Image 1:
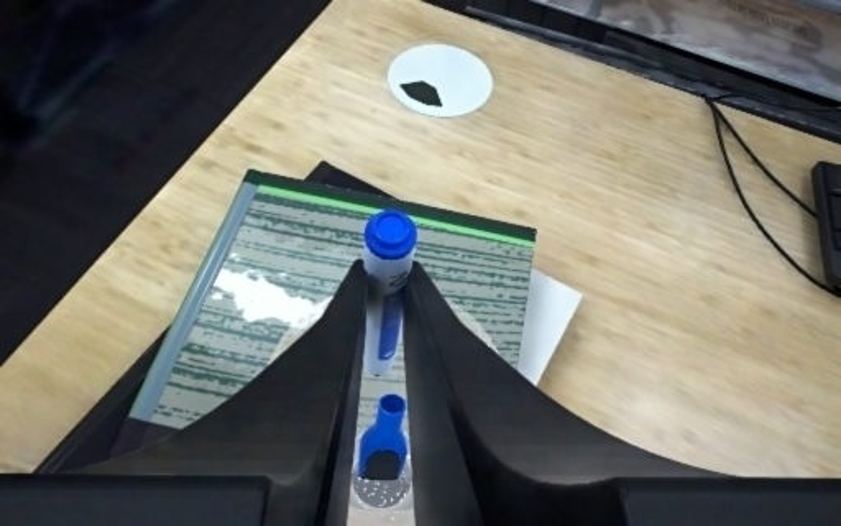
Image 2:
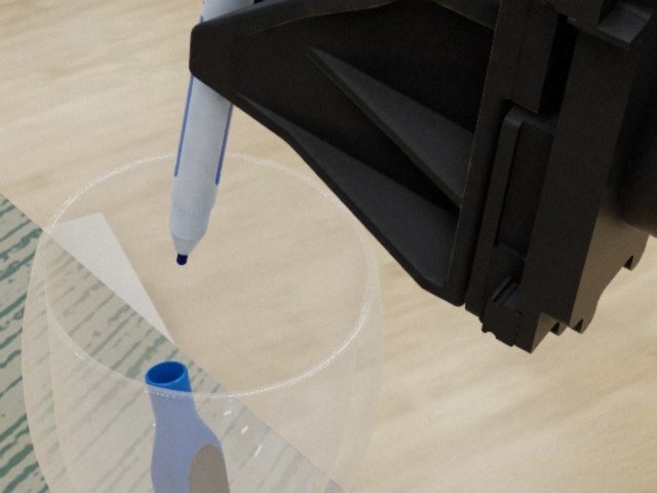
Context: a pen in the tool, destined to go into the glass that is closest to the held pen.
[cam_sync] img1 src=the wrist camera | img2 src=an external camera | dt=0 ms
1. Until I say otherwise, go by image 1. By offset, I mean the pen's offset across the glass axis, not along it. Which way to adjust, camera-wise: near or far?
Near.
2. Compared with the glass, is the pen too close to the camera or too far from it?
Too far
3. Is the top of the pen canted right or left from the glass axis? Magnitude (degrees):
right, 1.3°
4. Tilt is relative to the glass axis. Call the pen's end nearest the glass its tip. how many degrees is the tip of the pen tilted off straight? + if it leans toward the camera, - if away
-6.1°
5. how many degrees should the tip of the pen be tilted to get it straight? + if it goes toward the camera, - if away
+6.1°
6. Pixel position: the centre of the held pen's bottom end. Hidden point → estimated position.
(377, 373)
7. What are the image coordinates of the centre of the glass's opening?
(387, 389)
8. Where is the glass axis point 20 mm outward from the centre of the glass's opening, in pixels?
(389, 364)
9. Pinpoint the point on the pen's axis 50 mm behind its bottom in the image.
(382, 316)
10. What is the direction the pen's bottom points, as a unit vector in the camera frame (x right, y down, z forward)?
[-0.09, 0.44, 0.89]
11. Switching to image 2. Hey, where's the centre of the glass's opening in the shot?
(207, 267)
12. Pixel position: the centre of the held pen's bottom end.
(181, 263)
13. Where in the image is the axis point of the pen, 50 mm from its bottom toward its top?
(208, 109)
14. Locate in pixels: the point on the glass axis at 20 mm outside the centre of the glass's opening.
(209, 205)
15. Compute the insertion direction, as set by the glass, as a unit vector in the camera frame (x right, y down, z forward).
[-0.07, 0.69, 0.72]
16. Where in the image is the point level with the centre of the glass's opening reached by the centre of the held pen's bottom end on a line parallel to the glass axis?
(181, 266)
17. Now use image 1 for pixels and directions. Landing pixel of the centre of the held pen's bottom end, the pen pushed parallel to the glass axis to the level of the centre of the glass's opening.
(377, 374)
